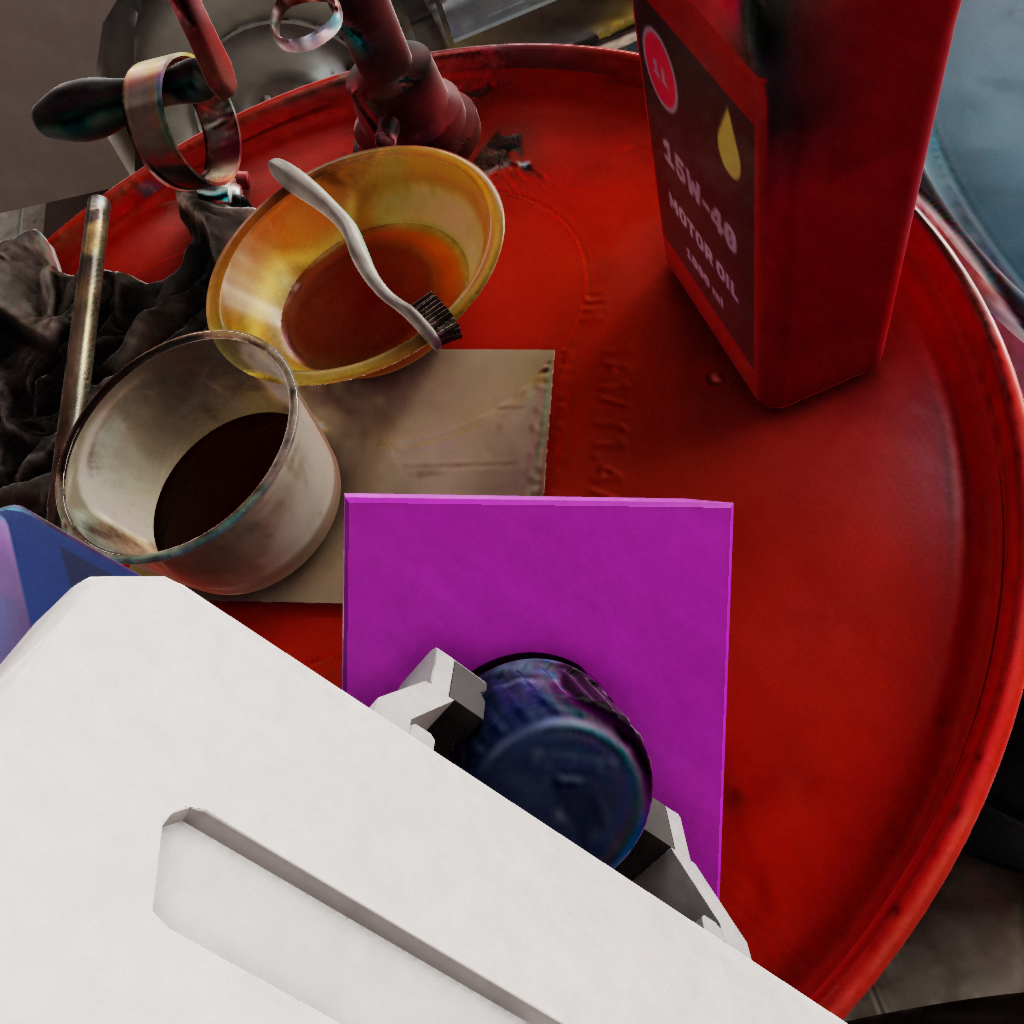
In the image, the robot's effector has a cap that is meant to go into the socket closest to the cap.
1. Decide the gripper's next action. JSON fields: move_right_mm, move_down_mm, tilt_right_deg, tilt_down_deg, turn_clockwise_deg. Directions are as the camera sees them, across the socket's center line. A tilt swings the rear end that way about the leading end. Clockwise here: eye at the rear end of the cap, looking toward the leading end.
{"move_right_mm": -0.3, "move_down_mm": 0.4, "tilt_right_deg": 0, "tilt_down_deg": -1, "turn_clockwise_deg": 0}

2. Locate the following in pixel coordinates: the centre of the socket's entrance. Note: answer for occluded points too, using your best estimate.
(526, 752)

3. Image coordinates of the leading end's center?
(529, 754)

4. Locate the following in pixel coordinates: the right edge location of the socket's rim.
(623, 745)

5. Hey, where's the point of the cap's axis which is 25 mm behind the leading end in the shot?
(556, 795)

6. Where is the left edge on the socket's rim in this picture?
(424, 760)

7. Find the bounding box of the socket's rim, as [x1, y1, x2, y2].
[424, 652, 623, 851]

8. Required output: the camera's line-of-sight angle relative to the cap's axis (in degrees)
24.5°

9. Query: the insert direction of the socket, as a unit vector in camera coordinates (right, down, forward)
[-0.21, -0.05, 0.98]

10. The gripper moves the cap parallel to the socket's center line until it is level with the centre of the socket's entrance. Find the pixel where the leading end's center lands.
(527, 751)
